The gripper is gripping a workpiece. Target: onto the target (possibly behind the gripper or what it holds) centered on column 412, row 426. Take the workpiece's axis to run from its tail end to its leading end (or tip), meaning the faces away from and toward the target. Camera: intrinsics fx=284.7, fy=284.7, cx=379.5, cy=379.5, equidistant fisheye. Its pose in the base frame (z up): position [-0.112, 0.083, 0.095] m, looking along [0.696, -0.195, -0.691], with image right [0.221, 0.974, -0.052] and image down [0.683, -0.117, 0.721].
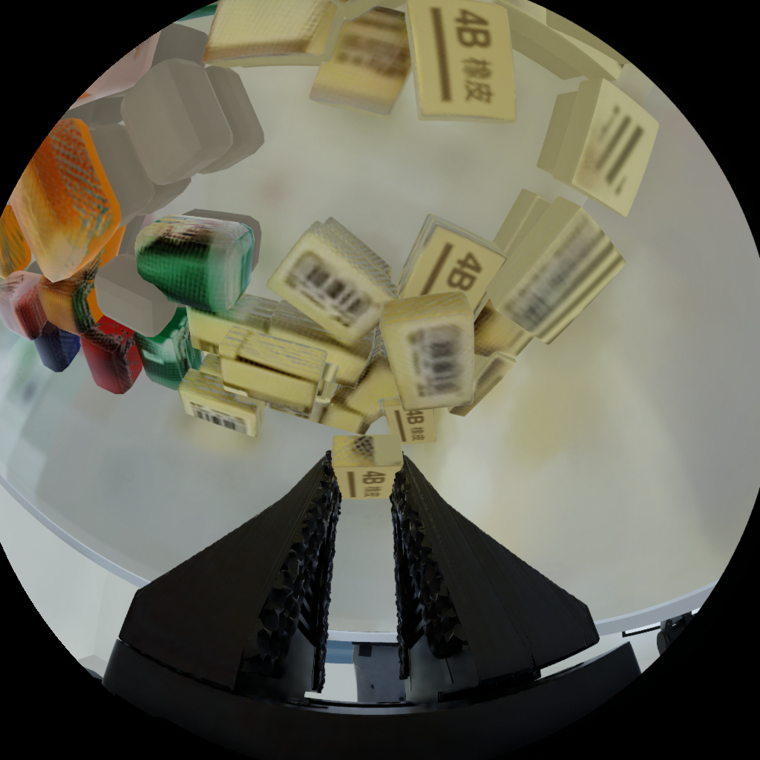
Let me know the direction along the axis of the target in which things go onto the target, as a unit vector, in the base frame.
[0.00, 0.00, -1.00]
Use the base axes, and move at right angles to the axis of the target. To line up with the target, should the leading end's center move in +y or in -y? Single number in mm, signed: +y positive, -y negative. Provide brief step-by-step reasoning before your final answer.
Move right ≈ 16.5 mm, along [0.21, 0.98, 0.00]
Move away from the camera ≈ 0.3 mm, along [0.98, -0.21, 0.00]
y: 16.5 × 0.98 + 0.3 × -0.21 = 16.1 mm
=> +16.1
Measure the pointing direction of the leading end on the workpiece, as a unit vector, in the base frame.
[-0.06, -0.10, -0.99]
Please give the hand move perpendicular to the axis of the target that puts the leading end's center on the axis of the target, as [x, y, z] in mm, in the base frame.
[3.8, 16.0, 0.0]
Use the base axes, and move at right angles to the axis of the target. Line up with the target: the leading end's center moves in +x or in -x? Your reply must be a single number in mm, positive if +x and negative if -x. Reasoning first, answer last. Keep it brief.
Move right ≈ 16.5 mm, along [0.21, 0.98, 0.00]
Move away from the camera ≈ 0.3 mm, along [0.98, -0.21, 0.00]
x: 16.5 × 0.21 + 0.3 × 0.98 = 3.8 mm
=> +3.8
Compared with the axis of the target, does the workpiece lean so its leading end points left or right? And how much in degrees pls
6 deg left
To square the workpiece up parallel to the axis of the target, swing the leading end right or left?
right
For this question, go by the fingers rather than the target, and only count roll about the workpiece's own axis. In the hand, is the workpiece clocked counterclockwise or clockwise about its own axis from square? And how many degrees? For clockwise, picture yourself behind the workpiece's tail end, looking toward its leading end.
0 deg
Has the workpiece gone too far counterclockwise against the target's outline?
No
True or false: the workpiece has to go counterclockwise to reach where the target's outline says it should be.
True.
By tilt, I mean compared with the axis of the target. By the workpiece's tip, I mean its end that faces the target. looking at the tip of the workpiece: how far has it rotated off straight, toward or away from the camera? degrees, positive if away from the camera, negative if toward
-2°
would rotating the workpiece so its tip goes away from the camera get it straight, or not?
yes
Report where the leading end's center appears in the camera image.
[365, 456]
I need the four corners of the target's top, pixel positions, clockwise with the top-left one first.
[381, 405], [434, 401], [437, 443], [393, 446]
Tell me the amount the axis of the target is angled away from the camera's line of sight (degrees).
55
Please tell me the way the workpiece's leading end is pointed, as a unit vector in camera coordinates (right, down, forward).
[-0.06, -0.75, 0.66]
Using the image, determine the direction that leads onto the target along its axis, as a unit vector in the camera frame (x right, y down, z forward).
[0.05, -0.72, 0.69]
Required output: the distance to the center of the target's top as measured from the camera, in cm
10.9 cm
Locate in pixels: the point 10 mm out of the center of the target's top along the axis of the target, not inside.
[412, 449]
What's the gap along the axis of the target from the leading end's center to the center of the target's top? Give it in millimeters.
13.9 mm
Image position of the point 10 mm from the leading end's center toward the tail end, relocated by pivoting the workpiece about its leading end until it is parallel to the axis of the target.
[363, 482]
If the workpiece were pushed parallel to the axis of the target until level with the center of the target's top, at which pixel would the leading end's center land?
[368, 424]
